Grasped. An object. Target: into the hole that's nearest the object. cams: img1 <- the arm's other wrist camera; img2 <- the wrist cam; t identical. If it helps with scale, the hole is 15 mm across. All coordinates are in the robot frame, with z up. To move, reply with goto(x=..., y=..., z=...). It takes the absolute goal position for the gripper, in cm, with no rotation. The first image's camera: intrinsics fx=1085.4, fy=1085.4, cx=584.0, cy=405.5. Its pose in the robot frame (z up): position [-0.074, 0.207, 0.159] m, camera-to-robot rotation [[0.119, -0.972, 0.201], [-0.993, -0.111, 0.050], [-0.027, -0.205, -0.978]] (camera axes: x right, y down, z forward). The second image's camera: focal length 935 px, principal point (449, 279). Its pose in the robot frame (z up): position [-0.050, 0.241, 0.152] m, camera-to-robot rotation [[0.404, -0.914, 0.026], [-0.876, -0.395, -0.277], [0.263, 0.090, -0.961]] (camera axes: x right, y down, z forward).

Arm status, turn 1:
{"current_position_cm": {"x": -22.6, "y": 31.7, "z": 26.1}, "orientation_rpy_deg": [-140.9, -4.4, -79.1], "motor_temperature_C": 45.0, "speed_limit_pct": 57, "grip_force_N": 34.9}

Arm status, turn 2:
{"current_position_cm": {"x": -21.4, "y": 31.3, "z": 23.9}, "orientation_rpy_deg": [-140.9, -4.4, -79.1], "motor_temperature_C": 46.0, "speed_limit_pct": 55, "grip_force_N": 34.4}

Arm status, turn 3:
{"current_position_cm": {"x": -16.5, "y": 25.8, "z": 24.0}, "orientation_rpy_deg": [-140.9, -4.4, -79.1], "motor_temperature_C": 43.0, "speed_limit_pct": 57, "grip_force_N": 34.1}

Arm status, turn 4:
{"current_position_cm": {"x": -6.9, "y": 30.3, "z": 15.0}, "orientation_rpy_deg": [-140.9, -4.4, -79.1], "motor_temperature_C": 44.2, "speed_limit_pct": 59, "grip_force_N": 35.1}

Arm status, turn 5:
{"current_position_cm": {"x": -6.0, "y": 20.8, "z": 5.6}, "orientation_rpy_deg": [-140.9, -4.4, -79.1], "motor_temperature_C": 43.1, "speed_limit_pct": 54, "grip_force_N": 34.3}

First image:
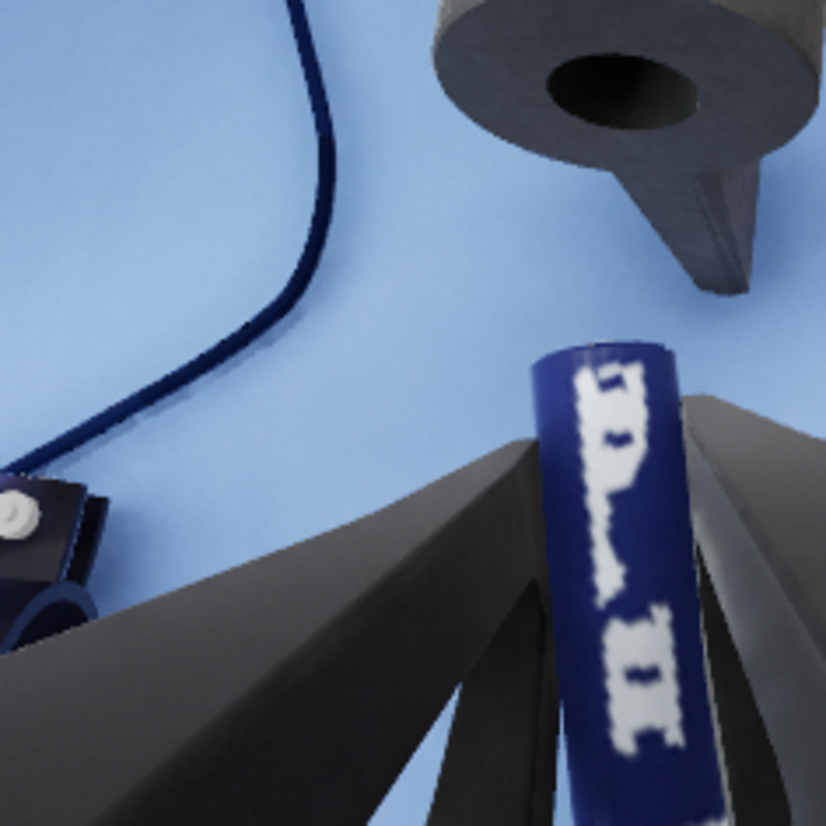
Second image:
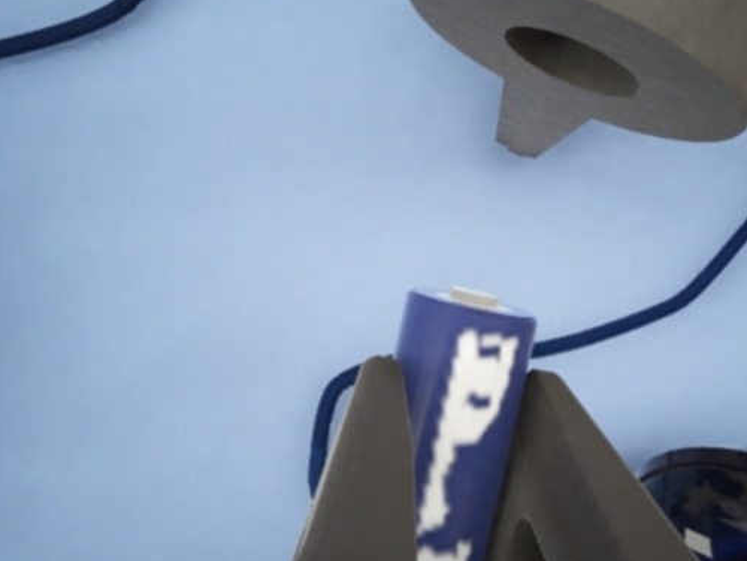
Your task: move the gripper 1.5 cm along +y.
goto(x=-6.0, y=22.3, z=5.6)
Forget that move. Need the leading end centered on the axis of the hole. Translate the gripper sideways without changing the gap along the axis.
goto(x=-6.0, y=20.9, z=5.7)
